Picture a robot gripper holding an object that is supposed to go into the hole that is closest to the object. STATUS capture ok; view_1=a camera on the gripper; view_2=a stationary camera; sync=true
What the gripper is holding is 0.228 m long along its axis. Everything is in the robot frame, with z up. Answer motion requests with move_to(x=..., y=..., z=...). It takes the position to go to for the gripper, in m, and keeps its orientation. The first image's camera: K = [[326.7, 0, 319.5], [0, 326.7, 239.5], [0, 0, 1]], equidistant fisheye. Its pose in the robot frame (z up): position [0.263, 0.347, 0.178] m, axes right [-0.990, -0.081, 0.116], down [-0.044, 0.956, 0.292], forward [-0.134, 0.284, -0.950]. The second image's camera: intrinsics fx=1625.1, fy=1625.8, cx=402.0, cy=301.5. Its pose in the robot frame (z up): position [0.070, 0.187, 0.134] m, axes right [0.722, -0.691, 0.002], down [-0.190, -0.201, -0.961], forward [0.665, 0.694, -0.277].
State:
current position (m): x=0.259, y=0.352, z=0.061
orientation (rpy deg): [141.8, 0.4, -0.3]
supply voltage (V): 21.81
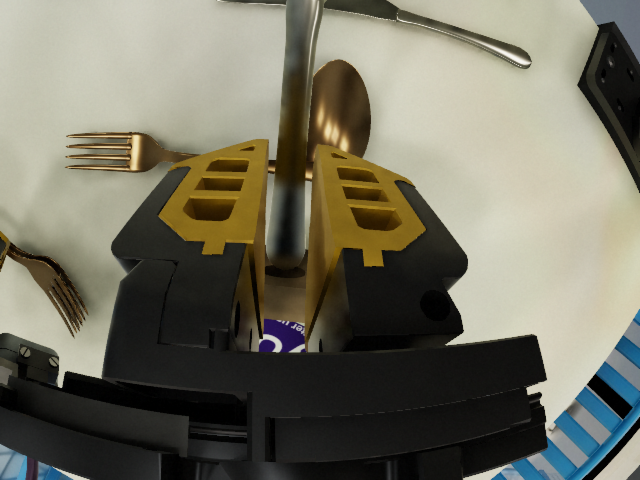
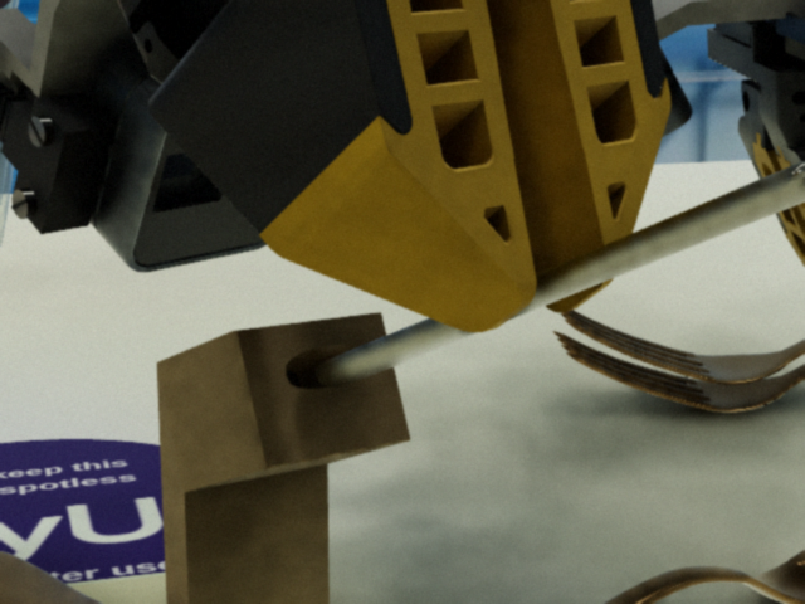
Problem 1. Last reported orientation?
[141.8, 0.4, -0.3]
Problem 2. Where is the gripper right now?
x=0.259, y=0.352, z=0.061
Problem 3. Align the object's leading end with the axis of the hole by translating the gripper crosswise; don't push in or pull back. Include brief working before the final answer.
Now at x=0.259, y=0.352, z=0.061
Move by x=0.000, y=0.001, z=0.002
x: 0.259 + 0.000 = 0.259
y: 0.352 + 0.001 = 0.353
z: 0.061 + 0.002 = 0.063
Answer: move_to(x=0.259, y=0.353, z=0.063)
